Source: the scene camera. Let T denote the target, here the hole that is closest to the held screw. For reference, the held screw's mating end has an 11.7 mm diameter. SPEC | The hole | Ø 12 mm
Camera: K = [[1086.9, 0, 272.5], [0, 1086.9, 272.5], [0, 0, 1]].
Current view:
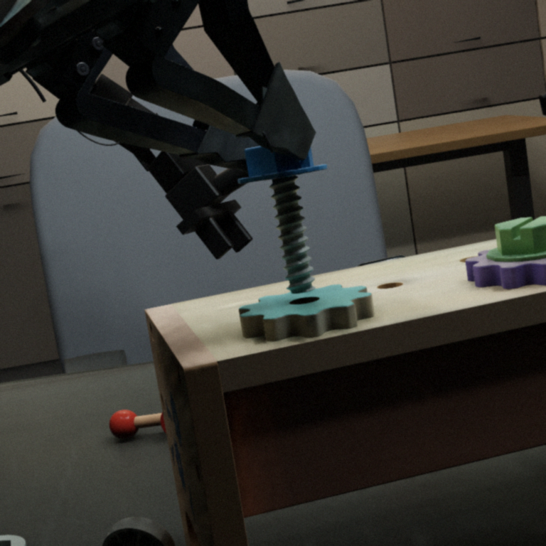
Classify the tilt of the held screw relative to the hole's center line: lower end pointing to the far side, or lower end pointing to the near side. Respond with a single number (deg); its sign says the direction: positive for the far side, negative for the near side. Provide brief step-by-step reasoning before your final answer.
If it were straight, the held screw would be seen about 79° from end-on
It's seen about 83° from end-on
Its back end leans 83 - 79 = 4° to the far side, so its lower end points to the near side
=> -4
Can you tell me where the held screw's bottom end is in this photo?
[302, 291]
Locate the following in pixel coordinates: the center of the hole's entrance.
[304, 300]
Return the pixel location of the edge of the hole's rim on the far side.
[303, 297]
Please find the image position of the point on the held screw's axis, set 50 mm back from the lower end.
[281, 165]
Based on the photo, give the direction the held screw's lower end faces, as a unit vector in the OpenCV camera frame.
[0.17, 0.98, 0.09]
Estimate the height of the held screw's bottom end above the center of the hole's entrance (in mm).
3.3 mm
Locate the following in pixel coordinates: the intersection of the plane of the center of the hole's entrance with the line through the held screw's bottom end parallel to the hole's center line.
[303, 299]
